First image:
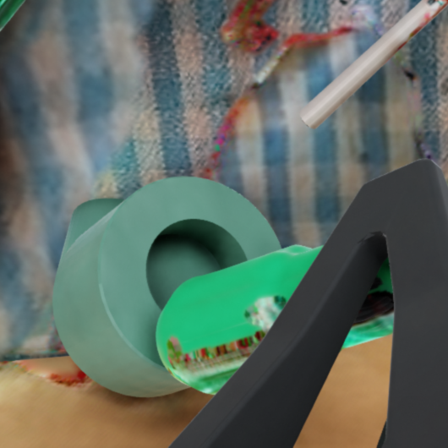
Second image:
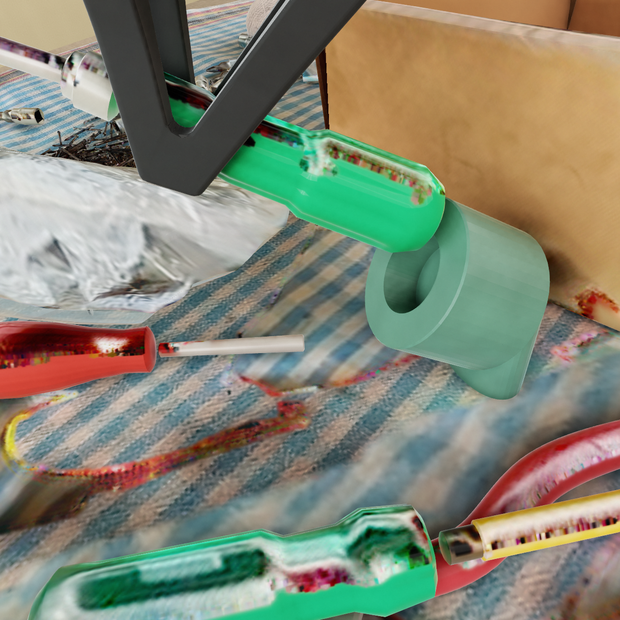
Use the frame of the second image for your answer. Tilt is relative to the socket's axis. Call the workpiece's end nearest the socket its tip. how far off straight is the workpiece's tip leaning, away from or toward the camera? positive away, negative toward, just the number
-12°
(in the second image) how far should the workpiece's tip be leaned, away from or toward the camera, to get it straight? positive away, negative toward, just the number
+12°
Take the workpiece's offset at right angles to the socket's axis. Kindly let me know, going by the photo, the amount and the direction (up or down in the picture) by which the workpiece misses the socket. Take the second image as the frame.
Up, 15.6 mm
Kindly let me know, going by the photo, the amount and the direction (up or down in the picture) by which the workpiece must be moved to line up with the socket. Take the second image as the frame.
Down, 15.6 mm
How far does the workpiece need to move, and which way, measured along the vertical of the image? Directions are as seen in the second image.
15.6 mm toward the bottom
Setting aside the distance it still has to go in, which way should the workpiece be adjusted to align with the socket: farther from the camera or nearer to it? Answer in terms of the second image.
Farther
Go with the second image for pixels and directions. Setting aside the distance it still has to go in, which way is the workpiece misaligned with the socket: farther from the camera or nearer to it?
Nearer
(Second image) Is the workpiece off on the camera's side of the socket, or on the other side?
the camera's side
